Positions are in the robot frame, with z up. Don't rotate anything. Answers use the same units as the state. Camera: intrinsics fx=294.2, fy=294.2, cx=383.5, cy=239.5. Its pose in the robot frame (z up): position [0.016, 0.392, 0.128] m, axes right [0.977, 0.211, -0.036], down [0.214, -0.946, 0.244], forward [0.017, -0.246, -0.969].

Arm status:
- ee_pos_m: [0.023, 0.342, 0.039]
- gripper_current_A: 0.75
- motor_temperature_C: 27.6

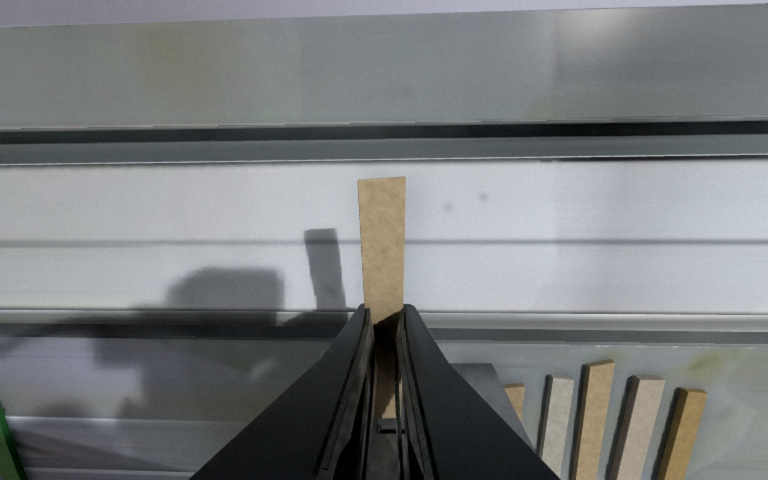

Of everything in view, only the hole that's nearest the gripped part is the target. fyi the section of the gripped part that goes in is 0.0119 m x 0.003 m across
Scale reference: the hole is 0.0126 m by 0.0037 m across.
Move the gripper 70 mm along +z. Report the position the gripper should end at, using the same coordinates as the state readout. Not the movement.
[0.023, 0.342, 0.109]

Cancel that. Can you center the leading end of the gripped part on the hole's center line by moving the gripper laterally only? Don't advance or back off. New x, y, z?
[0.026, 0.343, 0.043]
